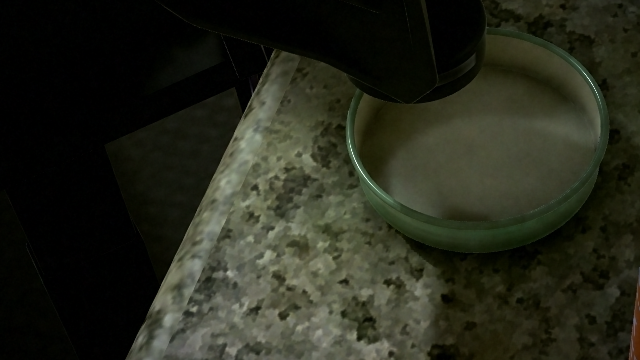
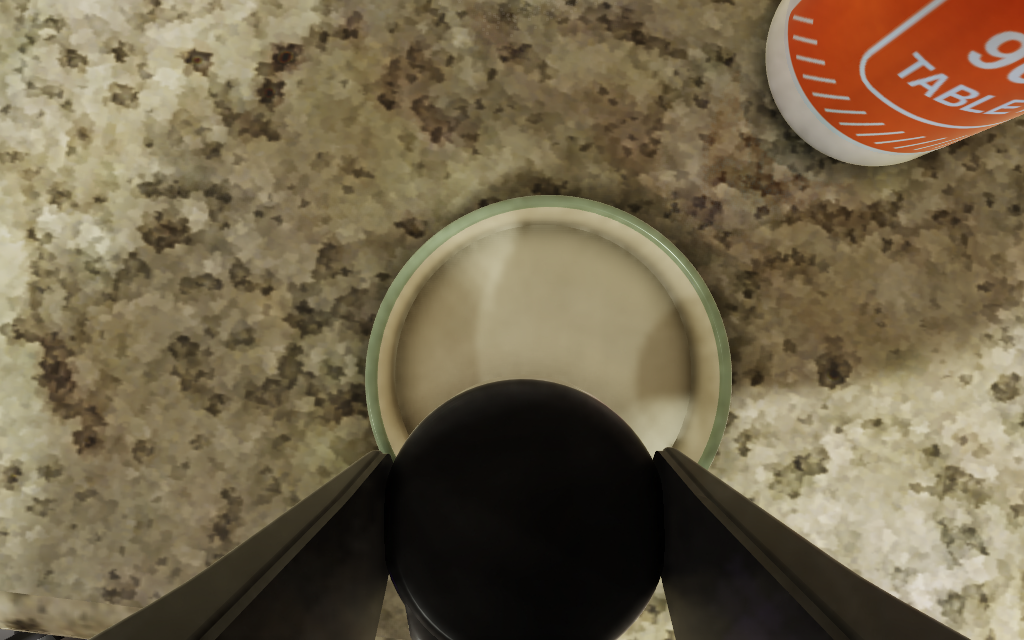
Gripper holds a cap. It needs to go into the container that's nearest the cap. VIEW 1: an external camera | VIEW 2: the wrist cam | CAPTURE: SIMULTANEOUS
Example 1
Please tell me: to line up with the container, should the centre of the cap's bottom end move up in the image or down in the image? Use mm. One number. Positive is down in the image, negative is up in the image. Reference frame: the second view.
-17.8

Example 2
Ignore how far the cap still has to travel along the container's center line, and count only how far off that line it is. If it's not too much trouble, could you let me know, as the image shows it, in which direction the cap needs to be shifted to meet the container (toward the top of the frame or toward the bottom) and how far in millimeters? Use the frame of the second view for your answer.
Toward the top of the frame, 17.8 mm
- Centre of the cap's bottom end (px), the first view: (412, 53)
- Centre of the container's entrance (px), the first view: (475, 120)
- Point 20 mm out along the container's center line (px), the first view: (474, 73)
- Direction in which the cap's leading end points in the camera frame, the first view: [0.09, 0.66, 0.75]
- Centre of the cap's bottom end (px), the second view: (524, 498)
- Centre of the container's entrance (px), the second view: (550, 378)
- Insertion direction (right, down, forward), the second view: [-0.02, 0.02, 1.00]
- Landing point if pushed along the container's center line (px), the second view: (519, 468)
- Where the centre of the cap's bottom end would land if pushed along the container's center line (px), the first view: (416, 99)

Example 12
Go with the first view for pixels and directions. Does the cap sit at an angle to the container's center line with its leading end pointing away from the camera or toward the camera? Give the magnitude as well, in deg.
4° toward
